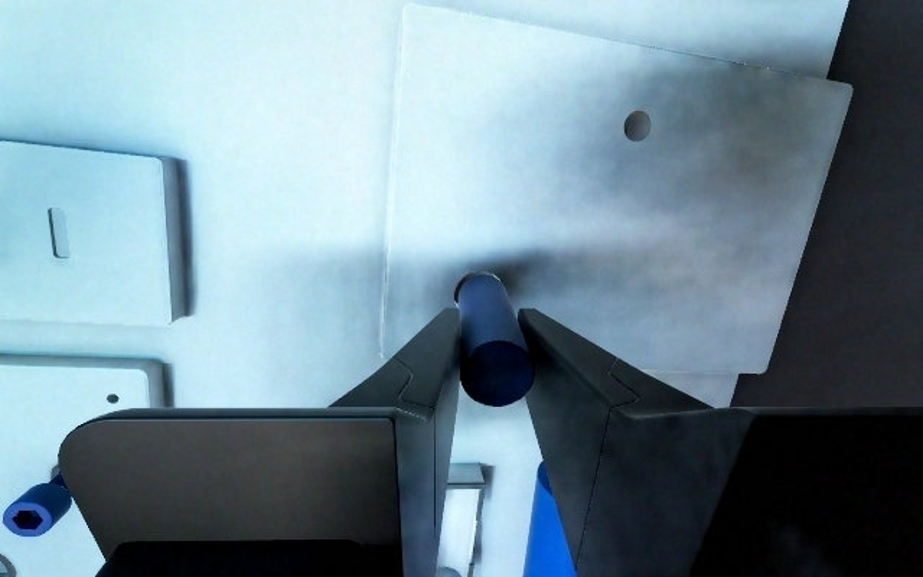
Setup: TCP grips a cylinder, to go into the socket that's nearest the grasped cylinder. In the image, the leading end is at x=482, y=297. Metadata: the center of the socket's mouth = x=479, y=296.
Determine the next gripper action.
Tilt the cylinder's tail end 8° right and 3° up in the image, pivoting on its leading end. Then slide it straight in.
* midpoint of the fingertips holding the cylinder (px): x=482, y=326
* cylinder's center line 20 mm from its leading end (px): x=487, y=321
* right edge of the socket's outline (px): x=504, y=295
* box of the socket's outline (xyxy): [454, 271, 504, 320]
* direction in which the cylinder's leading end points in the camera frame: [-0.02, -0.31, 0.95]
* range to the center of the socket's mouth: 13.6 cm
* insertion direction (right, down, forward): [-0.15, -0.25, 0.96]
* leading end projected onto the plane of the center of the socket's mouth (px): x=480, y=295
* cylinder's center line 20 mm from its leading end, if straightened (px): x=497, y=317
